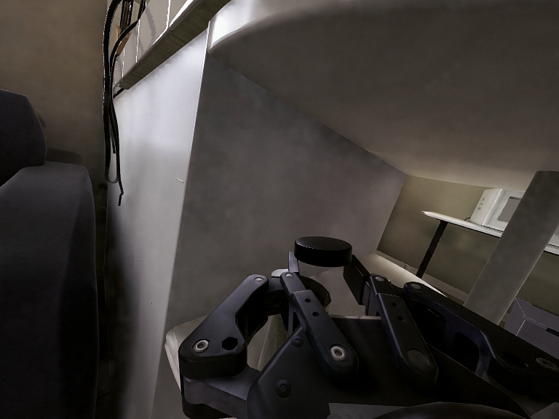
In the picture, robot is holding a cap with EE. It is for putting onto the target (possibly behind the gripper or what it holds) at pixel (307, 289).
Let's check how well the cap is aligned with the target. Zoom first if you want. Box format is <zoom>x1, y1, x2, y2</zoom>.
<zoom>240, 210, 360, 330</zoom>
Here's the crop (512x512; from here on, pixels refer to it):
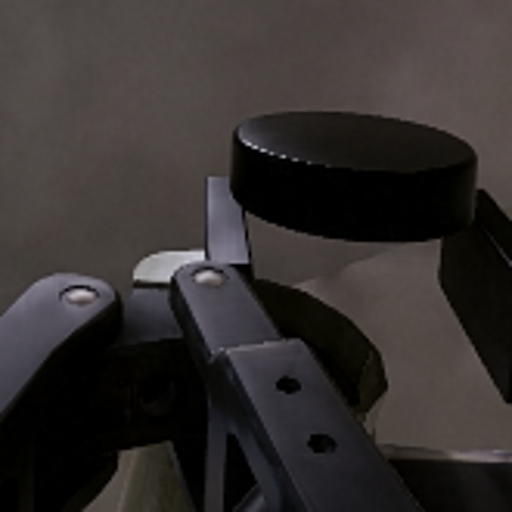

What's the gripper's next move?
Tilt the cap's back end 14° to the right and 4° toward the viewer, pivoting on its leading end. Shift the cap 2.7 mm to the left and 9.6 mm toward the viewer. Then guide it straight on.
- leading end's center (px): (348, 198)
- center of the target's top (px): (285, 340)
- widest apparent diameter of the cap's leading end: 245 px
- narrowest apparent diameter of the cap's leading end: 76 px
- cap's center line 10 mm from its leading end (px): (350, 147)
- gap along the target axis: 27.1 mm
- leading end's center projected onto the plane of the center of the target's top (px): (307, 320)
